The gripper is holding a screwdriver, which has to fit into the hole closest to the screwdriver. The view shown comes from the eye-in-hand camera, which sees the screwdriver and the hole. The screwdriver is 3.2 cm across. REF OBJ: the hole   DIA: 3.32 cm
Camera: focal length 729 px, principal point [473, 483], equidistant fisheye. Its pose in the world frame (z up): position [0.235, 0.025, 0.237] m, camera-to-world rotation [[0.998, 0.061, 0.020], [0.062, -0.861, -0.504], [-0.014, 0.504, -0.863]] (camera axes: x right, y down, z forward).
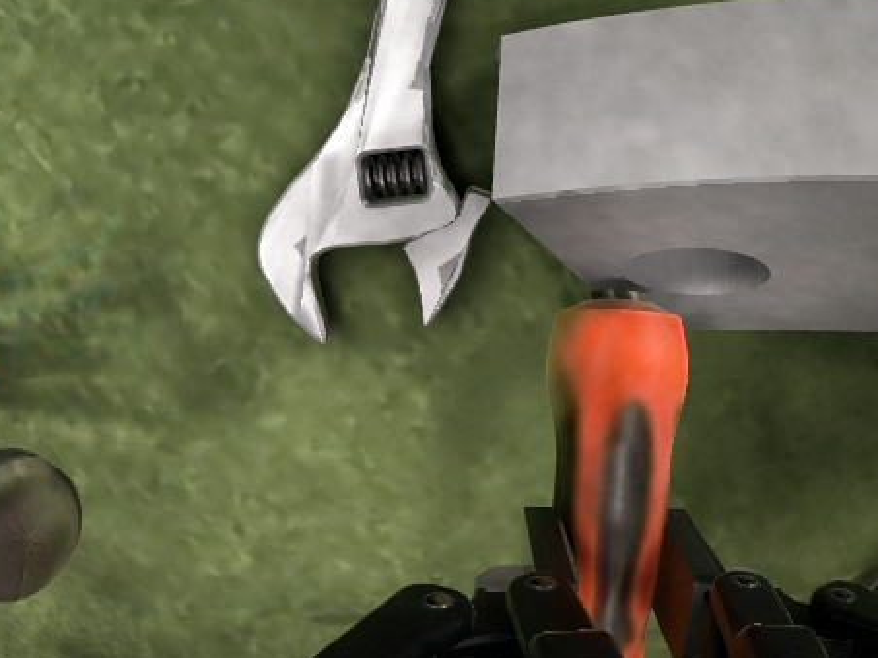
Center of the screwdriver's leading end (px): [618, 294]
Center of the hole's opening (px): [696, 273]
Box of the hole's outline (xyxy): [622, 247, 770, 294]
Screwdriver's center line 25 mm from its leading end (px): [615, 404]
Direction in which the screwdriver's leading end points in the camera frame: [0.03, -0.99, -0.13]
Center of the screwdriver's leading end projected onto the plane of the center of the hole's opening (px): [619, 276]

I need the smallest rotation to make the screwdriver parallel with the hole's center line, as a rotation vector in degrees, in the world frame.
[-8, -1, -2]

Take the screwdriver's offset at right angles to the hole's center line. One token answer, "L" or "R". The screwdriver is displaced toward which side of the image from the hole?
L

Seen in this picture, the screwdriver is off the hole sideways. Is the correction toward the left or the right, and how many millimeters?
Toward the right, 17.4 mm

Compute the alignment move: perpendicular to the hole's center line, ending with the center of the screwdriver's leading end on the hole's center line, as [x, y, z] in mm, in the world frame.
[15.9, 4.2, 6.9]

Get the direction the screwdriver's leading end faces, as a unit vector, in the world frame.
[-0.03, 0.92, -0.39]

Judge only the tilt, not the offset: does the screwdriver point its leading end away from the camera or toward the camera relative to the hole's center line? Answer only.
Toward

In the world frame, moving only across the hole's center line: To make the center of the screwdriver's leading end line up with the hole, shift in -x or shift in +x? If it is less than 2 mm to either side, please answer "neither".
+x
